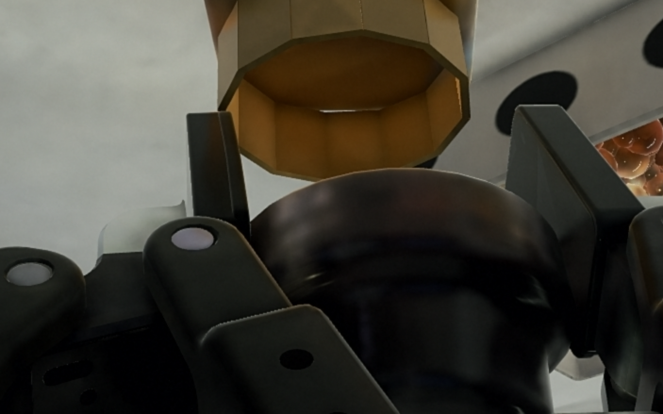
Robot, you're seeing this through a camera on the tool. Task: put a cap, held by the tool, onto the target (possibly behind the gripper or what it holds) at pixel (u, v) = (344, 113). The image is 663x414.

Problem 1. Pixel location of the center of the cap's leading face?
(389,259)

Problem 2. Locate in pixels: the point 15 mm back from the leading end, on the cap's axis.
(399,351)

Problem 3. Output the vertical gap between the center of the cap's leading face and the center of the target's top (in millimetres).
24.1 mm

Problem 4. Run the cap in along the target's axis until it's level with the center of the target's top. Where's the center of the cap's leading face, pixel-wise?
(375,124)

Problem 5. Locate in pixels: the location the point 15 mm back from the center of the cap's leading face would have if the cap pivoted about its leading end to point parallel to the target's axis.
(398,357)

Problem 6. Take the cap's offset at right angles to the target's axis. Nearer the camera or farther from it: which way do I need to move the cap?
Nearer the camera.

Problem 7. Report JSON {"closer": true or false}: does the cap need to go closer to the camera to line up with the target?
{"closer": true}

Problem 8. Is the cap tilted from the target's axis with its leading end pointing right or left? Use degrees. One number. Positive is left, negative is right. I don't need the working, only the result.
+1

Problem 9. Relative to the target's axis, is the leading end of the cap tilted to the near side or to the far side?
far side
